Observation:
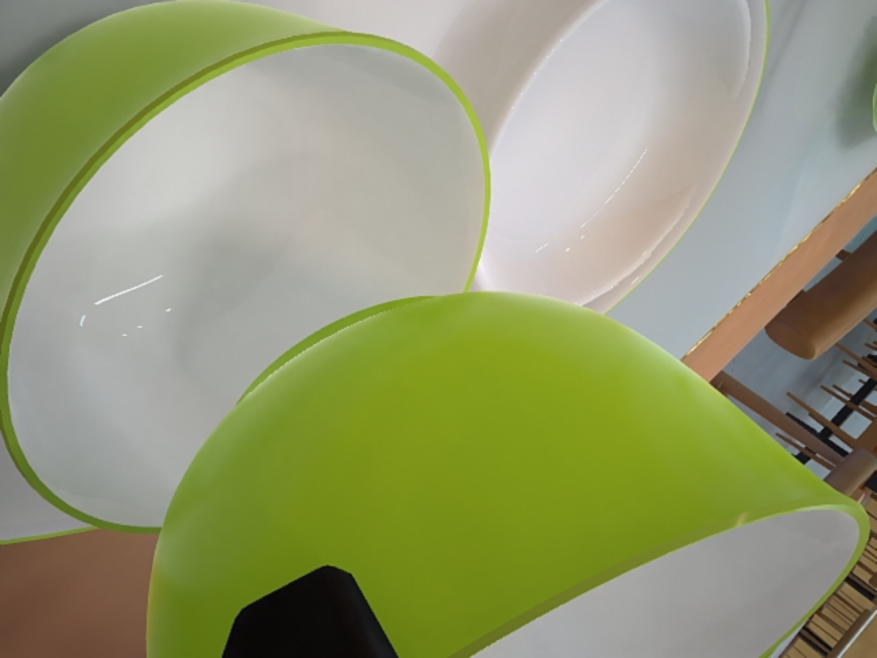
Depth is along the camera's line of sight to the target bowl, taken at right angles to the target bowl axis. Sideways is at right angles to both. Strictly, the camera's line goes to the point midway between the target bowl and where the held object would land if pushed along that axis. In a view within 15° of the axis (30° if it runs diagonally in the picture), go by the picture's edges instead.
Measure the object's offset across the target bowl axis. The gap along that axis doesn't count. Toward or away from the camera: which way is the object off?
Away from the camera
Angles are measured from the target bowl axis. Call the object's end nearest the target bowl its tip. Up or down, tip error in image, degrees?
Up 15.7°
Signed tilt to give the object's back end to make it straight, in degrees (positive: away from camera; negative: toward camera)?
+2.9°
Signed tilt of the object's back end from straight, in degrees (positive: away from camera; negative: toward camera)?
-2.9°
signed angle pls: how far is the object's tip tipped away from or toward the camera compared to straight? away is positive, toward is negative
+2.9°
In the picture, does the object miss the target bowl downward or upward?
It misses downward in the picture.
